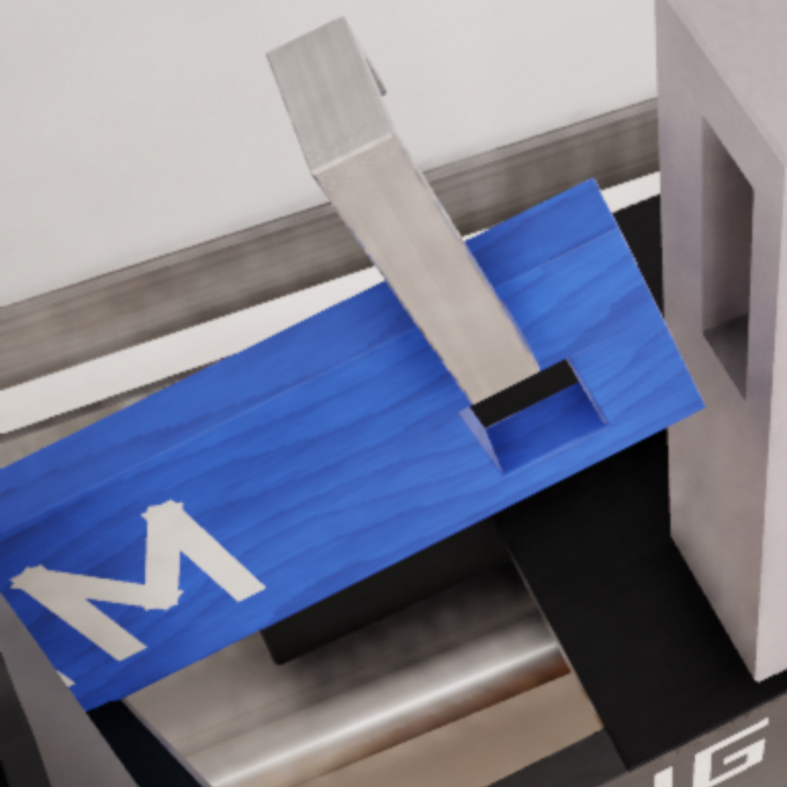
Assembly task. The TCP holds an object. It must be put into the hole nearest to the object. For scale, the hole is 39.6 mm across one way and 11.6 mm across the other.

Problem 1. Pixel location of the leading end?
(653, 299)
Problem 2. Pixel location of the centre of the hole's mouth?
(725, 268)
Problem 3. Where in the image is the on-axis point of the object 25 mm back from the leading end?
(451, 399)
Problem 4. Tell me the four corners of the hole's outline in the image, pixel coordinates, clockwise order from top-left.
(702, 113), (754, 189), (746, 402), (702, 333)
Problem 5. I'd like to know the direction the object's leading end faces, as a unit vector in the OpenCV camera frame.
[0.89, -0.45, 0.04]
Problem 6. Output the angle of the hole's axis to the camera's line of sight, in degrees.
73.0
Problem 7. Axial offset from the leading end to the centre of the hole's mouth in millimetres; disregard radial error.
9 mm
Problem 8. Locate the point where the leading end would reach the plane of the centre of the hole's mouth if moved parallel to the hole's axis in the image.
(726, 270)
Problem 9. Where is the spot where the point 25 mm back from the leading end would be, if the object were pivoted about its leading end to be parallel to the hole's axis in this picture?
(445, 384)
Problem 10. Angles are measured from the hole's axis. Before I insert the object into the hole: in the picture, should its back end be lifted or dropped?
Lifted
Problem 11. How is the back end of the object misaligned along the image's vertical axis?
Tilted down
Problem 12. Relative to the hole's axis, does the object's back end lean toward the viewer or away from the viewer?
Away
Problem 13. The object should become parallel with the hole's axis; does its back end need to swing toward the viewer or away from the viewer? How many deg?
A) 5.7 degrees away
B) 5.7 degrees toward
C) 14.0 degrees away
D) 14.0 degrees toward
D
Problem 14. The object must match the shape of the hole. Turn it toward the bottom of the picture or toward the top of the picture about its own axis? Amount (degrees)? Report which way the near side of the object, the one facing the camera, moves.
5.0 degrees down
